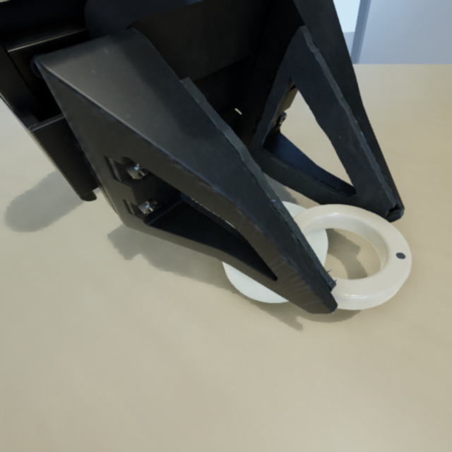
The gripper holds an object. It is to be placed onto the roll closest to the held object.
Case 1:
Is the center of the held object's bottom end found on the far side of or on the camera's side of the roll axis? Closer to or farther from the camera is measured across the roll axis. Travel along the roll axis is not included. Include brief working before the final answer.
Bottom at (337, 257), roll at (270, 234)
Gap along the axis ≈ 0.7 mm
Pushed straight on, it lands at (336, 258)
Its miss has a component of 16.7 px towards the camera
Scale that way ≈ 2.07 px/mm
Offset = 16.7 / 2.07 = 8.1 mm
Final answer: camera's side

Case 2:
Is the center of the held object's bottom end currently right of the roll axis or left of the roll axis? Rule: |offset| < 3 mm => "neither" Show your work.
Bottom at (337, 257), roll at (270, 234)
Gap along the axis ≈ 0.7 mm
Pushed straight on, it lands at (336, 258)
Its miss has a component of 68.1 px right
Scale that way ≈ 2.76 px/mm
Offset = 68.1 / 2.76 = 24.7 mm
Final answer: right
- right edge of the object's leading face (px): (401, 265)
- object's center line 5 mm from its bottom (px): (339, 248)
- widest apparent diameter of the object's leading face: 125 px
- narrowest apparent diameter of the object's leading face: 89 px
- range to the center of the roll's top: 9.9 cm
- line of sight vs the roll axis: 41 degrees
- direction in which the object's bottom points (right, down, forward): [0.16, 0.67, 0.72]
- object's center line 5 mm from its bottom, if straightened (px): (339, 248)
